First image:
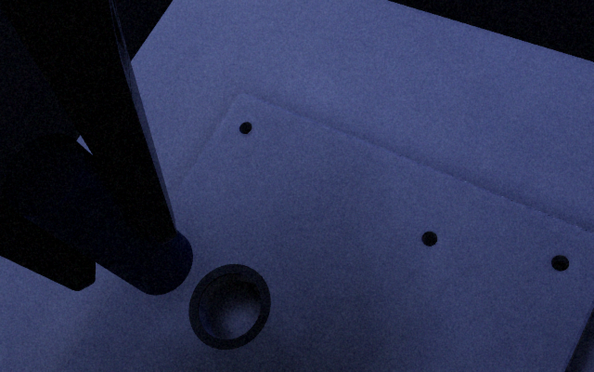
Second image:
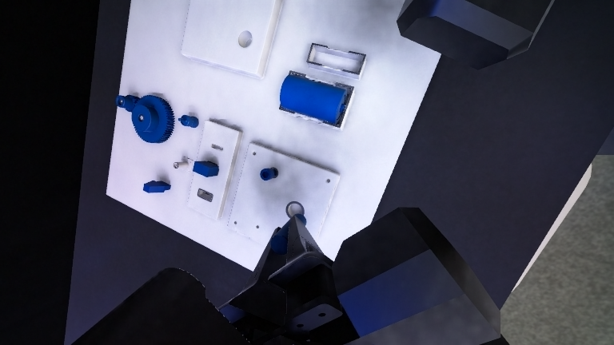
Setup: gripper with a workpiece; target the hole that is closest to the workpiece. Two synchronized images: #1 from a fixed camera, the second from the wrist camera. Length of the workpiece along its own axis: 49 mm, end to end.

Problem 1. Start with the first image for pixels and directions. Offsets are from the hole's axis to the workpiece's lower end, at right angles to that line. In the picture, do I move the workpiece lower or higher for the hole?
Move it lower in the picture.
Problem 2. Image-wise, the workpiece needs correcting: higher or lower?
Lower
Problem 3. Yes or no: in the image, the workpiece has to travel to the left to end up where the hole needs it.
No
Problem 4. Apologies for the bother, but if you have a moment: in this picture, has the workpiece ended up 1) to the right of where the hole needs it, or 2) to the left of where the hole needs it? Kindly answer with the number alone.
2
